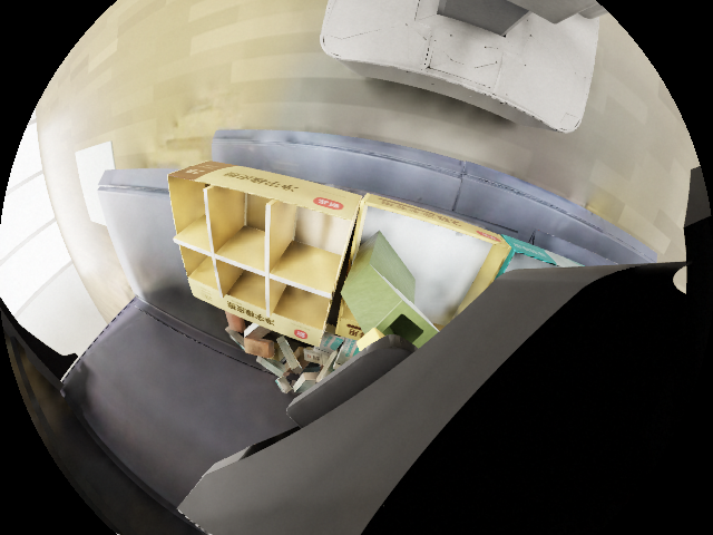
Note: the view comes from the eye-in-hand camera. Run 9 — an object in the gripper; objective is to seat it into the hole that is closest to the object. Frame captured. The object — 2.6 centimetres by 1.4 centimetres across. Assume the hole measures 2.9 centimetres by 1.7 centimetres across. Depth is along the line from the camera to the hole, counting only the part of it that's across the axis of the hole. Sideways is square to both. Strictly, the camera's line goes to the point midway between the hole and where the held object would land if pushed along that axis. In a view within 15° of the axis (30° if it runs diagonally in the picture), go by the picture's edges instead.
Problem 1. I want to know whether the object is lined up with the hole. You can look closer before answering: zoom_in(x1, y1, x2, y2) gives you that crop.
zoom_in(290, 280, 470, 460)
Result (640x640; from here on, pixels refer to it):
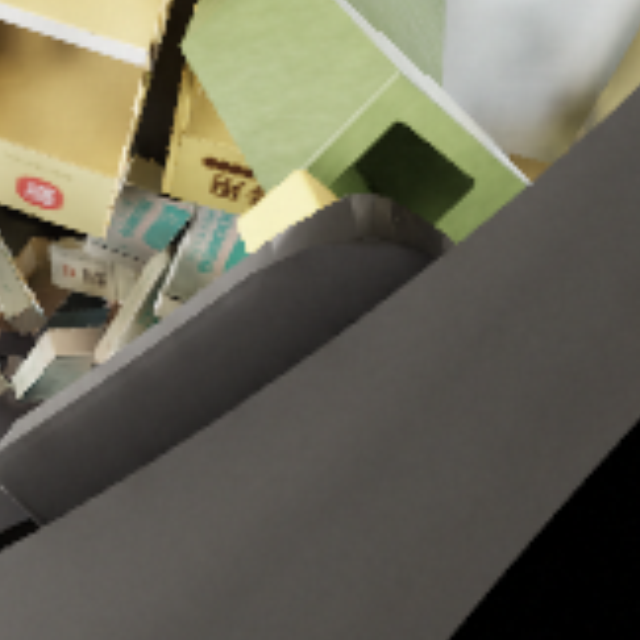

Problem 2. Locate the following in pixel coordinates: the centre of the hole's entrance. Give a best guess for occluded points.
(406, 186)

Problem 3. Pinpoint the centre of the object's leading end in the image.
(314, 230)

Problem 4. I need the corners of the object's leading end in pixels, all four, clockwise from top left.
(232, 219), (299, 163), (389, 239), (327, 289)

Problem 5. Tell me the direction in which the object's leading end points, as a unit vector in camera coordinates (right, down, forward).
[-0.25, -0.37, 0.89]

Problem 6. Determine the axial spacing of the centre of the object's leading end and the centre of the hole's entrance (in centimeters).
0.3

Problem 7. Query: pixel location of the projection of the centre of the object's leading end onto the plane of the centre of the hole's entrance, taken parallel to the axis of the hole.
(306, 218)

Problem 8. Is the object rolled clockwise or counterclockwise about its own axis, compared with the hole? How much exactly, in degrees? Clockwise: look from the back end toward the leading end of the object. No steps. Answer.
4° clockwise

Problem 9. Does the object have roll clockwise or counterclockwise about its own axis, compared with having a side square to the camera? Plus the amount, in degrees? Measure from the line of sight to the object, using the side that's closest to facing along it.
18° counterclockwise

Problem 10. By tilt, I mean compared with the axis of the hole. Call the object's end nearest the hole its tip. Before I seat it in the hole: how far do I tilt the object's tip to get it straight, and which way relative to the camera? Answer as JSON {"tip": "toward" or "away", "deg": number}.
{"tip": "toward", "deg": 7}

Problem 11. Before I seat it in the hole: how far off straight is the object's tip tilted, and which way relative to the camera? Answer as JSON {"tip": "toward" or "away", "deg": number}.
{"tip": "away", "deg": 7}

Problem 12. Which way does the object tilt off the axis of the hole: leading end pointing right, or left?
right

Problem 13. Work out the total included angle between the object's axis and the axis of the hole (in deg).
8
